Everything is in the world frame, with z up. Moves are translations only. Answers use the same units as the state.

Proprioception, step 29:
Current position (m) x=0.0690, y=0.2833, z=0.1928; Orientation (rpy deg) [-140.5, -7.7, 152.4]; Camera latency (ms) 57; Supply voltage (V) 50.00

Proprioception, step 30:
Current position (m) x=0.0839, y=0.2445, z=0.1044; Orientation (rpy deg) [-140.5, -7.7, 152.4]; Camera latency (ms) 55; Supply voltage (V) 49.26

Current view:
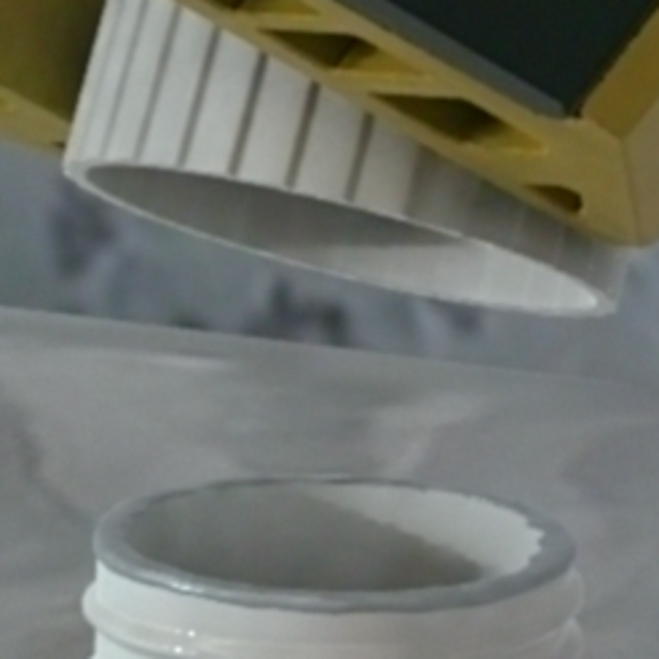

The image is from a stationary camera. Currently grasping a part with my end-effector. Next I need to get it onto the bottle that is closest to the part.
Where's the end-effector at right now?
x=0.0839, y=0.2445, z=0.1044
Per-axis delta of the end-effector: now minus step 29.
x=0.0149, y=-0.0388, z=-0.0884
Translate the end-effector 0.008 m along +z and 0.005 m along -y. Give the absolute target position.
x=0.0839, y=0.2395, z=0.1124
